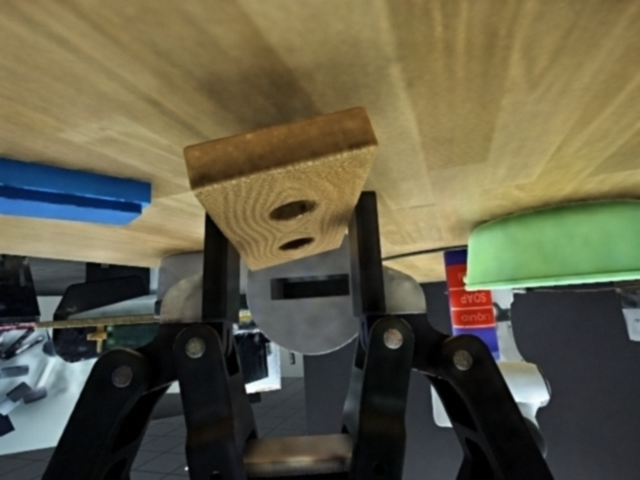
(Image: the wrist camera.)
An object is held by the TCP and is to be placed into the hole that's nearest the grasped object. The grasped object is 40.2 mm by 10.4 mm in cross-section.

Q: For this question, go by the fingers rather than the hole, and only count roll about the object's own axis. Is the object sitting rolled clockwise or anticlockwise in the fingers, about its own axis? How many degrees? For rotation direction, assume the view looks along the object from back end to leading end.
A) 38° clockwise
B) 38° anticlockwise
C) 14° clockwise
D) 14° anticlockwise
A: D
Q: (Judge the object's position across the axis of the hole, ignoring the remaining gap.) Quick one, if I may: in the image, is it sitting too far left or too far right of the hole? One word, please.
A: left
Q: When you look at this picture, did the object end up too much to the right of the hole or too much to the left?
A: left
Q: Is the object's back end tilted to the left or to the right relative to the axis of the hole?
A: right
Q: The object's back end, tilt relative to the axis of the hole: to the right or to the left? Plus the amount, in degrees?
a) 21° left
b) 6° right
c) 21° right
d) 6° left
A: b
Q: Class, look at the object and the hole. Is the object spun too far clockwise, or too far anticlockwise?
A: anticlockwise
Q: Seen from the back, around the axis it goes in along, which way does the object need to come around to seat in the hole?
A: Clockwise
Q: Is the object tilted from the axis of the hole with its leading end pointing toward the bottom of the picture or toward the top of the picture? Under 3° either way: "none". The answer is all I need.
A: down
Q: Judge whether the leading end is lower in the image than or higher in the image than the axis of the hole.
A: higher
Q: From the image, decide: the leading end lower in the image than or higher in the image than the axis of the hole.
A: higher
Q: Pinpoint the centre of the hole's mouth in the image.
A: [310, 286]
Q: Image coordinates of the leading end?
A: [293, 248]
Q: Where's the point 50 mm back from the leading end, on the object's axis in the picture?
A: [289, 209]
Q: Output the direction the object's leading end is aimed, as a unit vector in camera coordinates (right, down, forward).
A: [-0.04, 0.26, 0.96]
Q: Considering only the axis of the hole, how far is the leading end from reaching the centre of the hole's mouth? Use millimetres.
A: Unclear from nearly end-on: about 18 to 38 mm. A look from the side would help.
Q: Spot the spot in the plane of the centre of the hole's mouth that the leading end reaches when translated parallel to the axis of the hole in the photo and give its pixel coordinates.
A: [301, 257]
